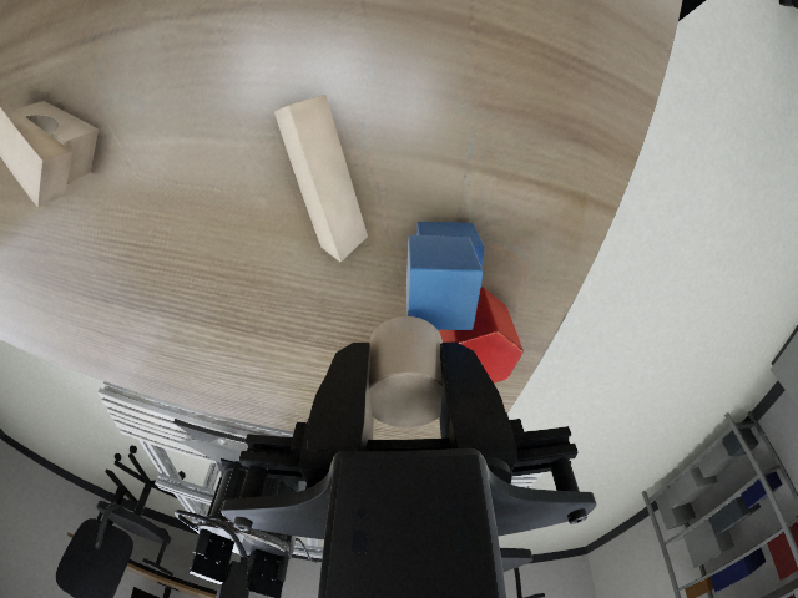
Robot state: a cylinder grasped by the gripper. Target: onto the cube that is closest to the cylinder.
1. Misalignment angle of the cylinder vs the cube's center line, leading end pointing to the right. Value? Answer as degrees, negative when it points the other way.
0
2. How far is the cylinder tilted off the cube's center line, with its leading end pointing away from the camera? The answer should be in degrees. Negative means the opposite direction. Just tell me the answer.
1
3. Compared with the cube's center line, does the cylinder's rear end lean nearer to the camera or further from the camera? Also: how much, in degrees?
nearer, 1°
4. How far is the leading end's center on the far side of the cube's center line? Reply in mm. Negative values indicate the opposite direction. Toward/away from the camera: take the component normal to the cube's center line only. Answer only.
16.0
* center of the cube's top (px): (444, 302)
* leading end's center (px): (405, 344)
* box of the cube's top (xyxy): [406, 268, 484, 331]
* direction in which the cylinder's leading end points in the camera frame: [0.00, -0.55, 0.84]
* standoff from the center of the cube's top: 4.5 mm
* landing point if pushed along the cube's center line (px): (405, 337)
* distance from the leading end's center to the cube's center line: 22.8 mm
